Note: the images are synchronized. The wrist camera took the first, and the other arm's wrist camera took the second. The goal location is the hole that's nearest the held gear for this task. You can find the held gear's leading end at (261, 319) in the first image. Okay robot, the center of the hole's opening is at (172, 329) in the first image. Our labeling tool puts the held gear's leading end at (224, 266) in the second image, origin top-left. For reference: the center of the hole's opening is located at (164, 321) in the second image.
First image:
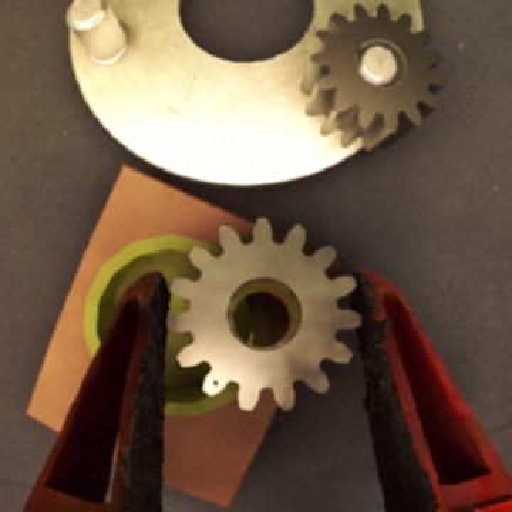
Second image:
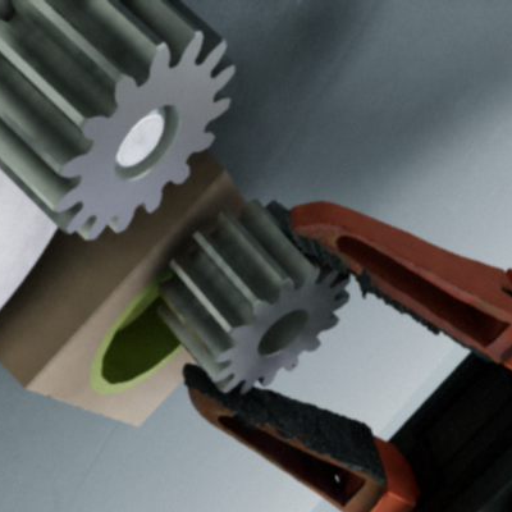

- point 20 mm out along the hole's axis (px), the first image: (157, 343)
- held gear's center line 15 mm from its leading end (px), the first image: (263, 316)
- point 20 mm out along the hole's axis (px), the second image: (214, 371)
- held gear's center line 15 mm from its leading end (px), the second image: (259, 305)
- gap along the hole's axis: 6.8 mm
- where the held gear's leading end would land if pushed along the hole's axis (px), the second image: (206, 249)
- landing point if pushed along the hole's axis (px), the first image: (260, 315)

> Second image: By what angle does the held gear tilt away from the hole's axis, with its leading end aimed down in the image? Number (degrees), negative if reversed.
-5

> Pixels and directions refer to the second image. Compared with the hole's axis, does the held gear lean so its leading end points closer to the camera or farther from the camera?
farther

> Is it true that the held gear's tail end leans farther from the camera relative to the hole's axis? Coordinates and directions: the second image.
no

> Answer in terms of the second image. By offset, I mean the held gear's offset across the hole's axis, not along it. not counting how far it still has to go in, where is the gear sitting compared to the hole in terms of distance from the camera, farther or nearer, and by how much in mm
nearer, 14.2 mm

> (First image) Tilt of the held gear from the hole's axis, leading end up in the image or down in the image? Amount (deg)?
12 degrees down

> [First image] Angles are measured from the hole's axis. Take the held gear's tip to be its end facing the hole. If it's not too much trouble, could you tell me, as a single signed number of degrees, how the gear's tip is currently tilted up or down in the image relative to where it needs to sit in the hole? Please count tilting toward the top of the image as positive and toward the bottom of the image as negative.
-12°

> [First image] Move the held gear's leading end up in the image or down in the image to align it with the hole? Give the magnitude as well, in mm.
4.4 mm down

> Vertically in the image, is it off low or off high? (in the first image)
High
